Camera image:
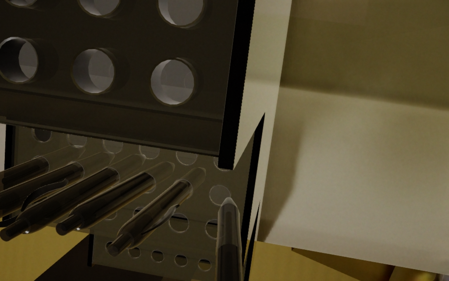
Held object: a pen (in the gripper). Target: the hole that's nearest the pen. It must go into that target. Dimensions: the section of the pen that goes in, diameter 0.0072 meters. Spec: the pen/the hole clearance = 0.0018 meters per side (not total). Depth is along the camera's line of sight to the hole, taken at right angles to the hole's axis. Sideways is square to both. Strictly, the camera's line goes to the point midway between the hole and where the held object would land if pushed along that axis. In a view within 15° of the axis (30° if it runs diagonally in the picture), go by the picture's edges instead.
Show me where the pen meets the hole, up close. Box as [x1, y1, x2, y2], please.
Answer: [180, 150, 280, 250]
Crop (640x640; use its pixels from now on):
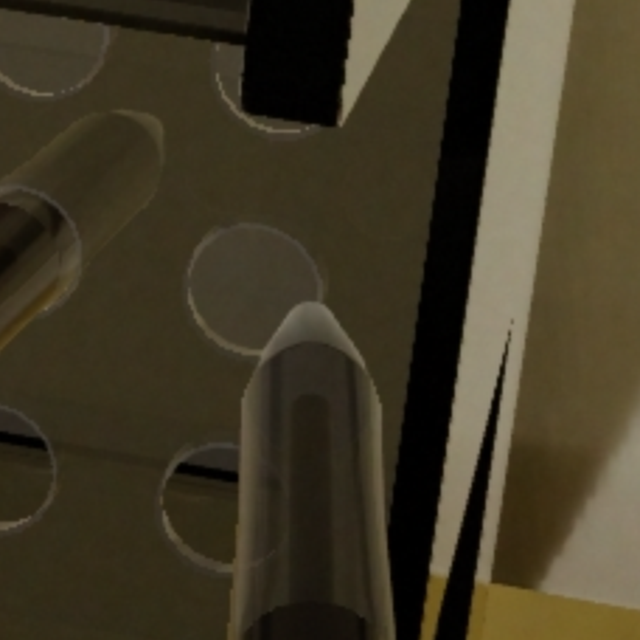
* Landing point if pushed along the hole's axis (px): [320, 296]
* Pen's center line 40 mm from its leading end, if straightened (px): [235, 480]
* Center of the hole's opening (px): [252, 293]
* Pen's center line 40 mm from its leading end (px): [311, 560]
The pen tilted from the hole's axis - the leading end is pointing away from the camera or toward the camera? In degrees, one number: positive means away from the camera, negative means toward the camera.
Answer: -4
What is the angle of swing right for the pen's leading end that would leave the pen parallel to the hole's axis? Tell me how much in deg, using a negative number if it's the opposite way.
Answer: 10
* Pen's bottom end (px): [310, 318]
